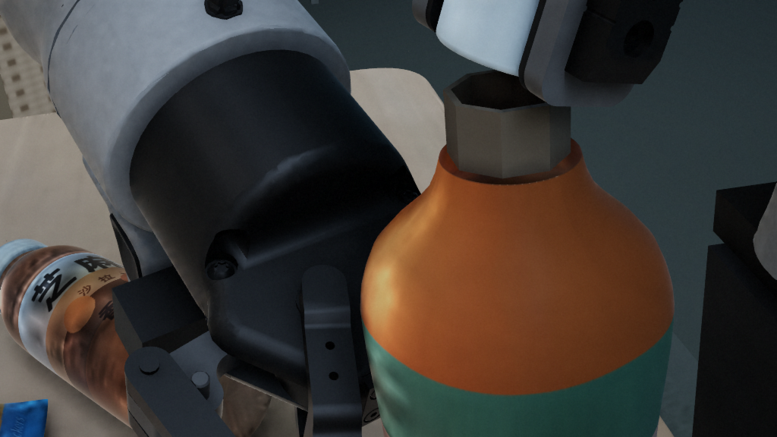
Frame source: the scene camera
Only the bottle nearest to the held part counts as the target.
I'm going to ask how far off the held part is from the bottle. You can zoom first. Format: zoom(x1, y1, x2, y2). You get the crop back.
zoom(360, 0, 630, 270)
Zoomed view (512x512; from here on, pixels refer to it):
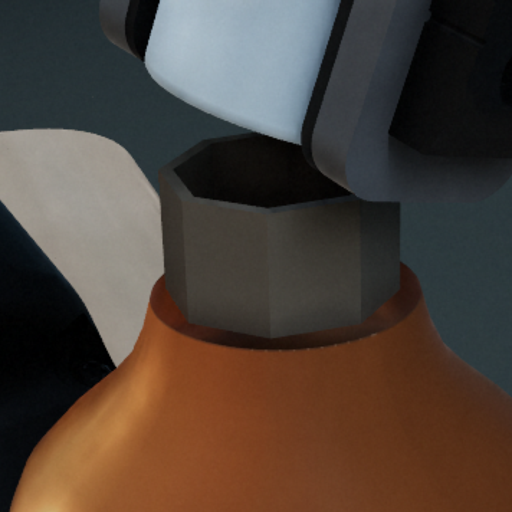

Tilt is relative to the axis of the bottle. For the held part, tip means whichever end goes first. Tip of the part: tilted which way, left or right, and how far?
18° to the left

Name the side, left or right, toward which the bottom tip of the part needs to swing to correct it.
right

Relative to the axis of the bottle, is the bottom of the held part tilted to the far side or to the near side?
Near side

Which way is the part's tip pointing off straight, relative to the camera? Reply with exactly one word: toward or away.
toward

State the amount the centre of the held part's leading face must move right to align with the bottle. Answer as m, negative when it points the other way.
-0.0009

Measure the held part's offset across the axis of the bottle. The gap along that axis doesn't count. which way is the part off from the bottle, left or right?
right
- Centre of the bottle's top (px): [277, 167]
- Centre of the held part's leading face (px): [285, 105]
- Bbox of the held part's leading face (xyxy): [142, 54, 429, 162]
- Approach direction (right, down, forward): [0.08, 0.88, 0.47]
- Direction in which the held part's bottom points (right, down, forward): [-0.25, 0.88, 0.41]
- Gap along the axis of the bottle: 0.0067 m
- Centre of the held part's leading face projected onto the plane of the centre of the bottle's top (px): [286, 168]
